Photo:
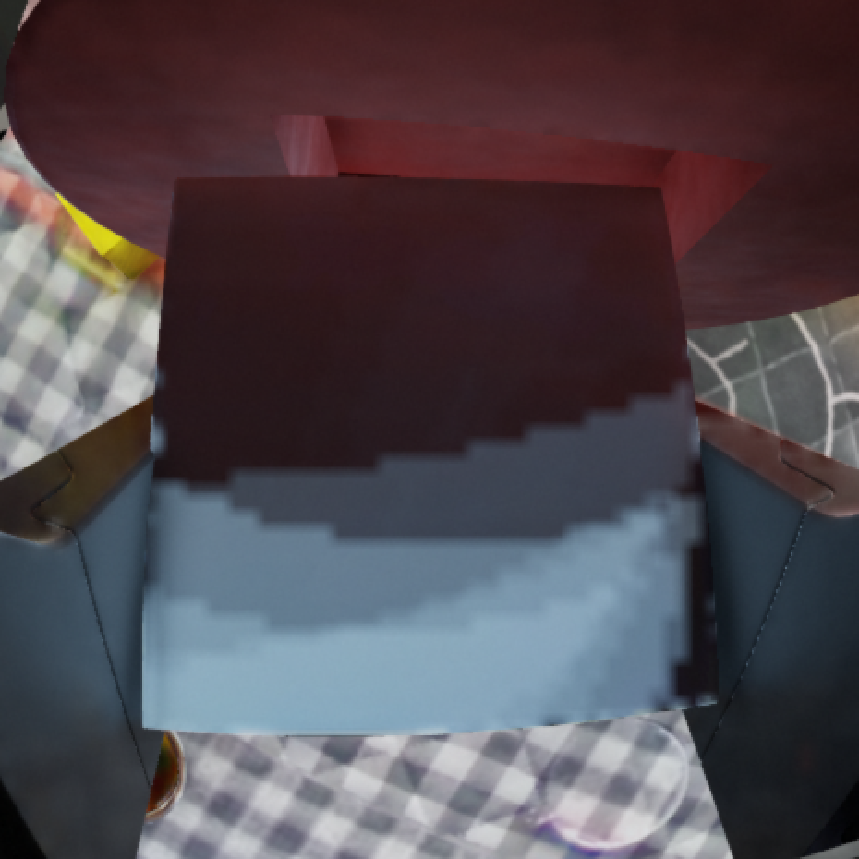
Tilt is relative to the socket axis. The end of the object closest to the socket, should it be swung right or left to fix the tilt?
It should be swung right.

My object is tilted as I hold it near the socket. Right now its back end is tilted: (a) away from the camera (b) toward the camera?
b

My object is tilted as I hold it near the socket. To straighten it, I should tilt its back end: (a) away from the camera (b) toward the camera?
a

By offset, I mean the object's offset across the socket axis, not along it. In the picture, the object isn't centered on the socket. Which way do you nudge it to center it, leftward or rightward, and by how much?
Rightward, 14 mm

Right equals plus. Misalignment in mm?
-14 mm

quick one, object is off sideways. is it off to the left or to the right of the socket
to the left

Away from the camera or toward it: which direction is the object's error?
Away from the camera.

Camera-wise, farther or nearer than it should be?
Farther

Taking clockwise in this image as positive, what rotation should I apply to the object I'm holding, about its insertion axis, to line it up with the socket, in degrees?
-4.8°

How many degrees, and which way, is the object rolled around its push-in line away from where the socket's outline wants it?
4.8° clockwise.

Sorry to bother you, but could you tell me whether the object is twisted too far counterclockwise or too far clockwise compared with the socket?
Clockwise
